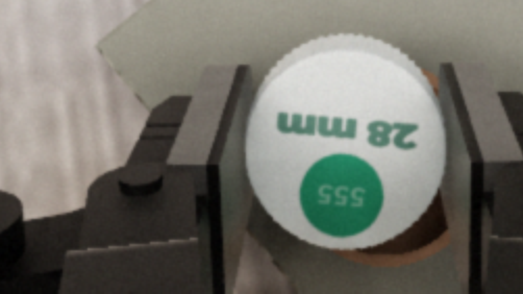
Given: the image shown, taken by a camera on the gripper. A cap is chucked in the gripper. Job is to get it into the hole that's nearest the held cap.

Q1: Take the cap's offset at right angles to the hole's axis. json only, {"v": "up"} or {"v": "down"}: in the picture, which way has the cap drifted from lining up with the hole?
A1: {"v": "up"}
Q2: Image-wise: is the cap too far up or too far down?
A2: Too far up
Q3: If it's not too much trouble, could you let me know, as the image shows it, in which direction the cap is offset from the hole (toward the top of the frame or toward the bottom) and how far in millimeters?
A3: Toward the top of the frame, 2.5 mm
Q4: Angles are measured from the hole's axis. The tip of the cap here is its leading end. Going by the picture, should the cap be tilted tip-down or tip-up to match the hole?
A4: tip-down
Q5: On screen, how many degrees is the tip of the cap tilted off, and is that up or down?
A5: 22°, up
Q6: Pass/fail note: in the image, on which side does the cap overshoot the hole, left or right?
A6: Left
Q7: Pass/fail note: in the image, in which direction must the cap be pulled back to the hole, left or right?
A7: Right
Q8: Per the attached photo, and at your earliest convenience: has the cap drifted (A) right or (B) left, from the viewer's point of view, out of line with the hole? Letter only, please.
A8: B
